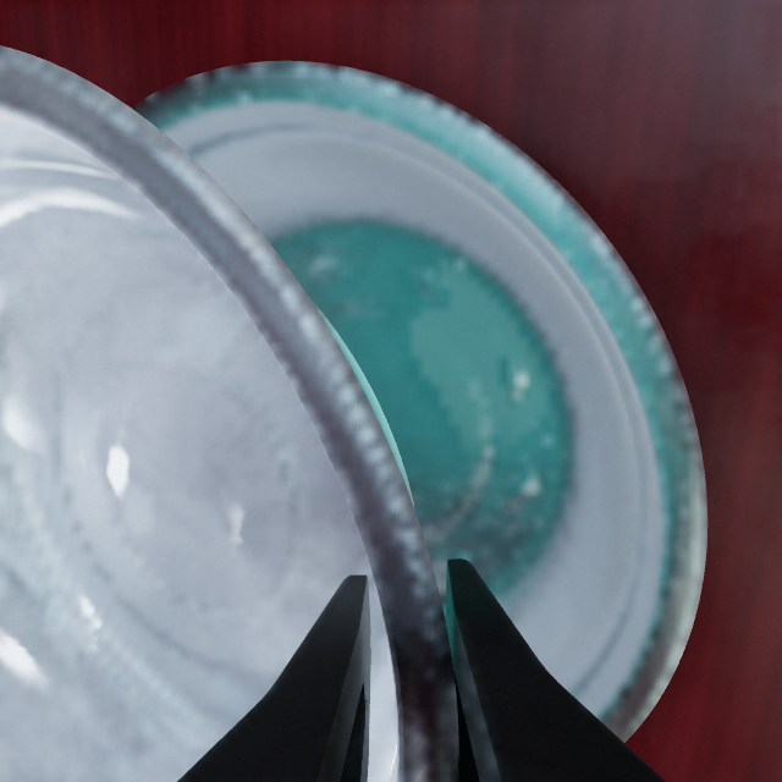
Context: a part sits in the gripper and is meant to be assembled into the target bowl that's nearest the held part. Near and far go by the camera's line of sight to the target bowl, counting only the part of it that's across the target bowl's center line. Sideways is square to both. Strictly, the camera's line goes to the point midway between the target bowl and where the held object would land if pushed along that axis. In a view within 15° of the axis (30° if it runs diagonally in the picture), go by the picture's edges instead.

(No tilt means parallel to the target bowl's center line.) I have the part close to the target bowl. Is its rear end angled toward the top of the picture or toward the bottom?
Top
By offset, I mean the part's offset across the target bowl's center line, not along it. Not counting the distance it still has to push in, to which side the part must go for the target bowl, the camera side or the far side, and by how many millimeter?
To the camera side, 11 mm.
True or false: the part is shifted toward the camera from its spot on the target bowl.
False
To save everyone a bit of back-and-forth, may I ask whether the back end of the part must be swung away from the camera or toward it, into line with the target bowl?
Toward
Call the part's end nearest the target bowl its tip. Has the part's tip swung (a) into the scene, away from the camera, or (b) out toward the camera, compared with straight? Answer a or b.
b
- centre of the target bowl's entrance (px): [282, 486]
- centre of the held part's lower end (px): [192, 486]
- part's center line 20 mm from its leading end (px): [124, 520]
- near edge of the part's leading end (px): [343, 386]
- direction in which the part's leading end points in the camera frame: [0.49, -0.25, 0.83]
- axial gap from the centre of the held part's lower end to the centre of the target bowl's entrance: 13 mm
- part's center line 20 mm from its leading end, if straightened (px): [128, 522]
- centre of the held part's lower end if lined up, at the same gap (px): [249, 509]
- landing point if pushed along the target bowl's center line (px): [228, 465]
